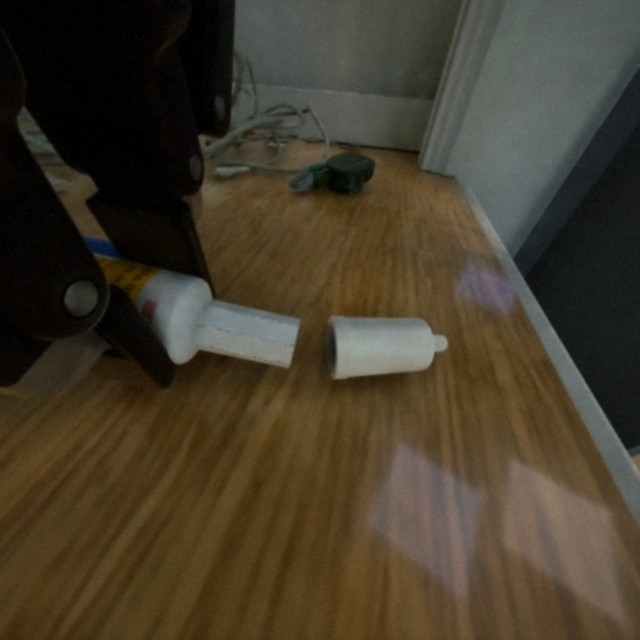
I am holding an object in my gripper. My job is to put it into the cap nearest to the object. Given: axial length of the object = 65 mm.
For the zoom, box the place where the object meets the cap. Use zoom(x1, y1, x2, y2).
zoom(120, 160, 390, 430)
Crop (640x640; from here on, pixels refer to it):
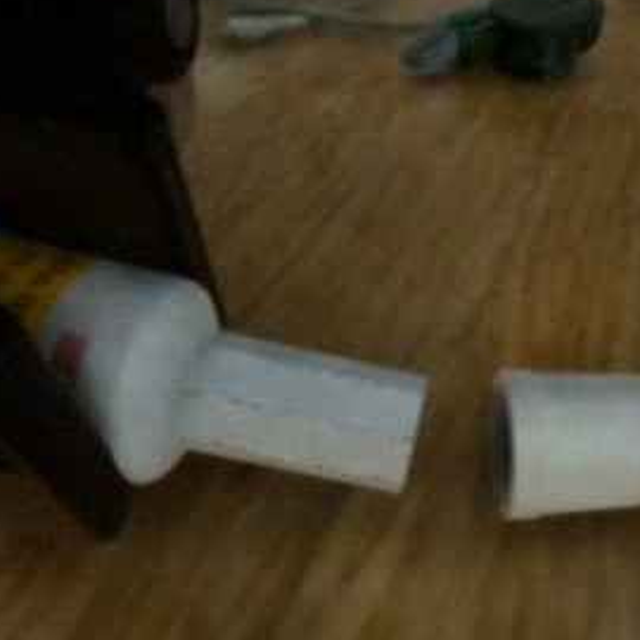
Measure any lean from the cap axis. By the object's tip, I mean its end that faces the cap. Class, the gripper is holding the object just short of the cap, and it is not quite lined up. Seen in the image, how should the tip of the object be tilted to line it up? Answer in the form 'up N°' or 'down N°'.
up 14°
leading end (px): [414, 435]
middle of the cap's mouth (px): [500, 444]
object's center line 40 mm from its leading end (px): [90, 364]
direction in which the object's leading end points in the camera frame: [0.97, 0.22, 0.08]
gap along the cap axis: 1.13 cm
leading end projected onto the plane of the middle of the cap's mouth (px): [503, 432]
